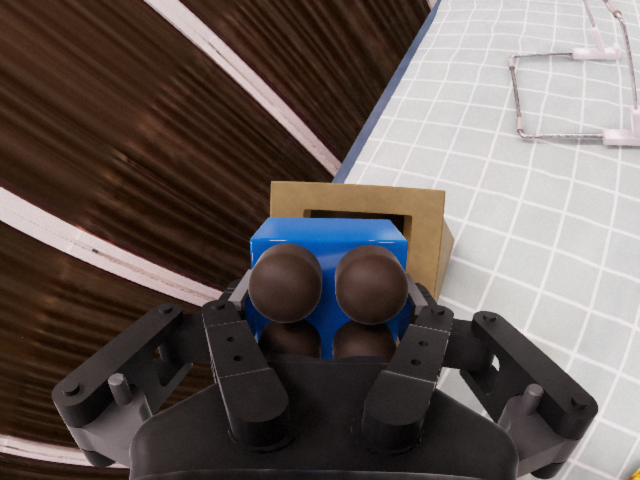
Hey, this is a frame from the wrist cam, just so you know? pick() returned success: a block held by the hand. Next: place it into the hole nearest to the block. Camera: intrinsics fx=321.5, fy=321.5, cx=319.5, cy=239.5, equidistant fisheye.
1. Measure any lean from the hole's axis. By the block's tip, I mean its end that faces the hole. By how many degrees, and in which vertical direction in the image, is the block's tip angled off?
6° up
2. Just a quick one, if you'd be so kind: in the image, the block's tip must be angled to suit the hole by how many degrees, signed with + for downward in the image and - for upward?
+6°
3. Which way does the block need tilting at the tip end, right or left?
Right
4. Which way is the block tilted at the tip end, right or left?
Left
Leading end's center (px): (327, 276)
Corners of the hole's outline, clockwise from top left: (303, 209), (412, 215), (401, 317), (300, 311)
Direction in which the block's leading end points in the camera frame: [0.03, -0.28, 0.96]
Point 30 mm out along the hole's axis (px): (354, 280)
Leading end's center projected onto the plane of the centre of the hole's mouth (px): (331, 265)
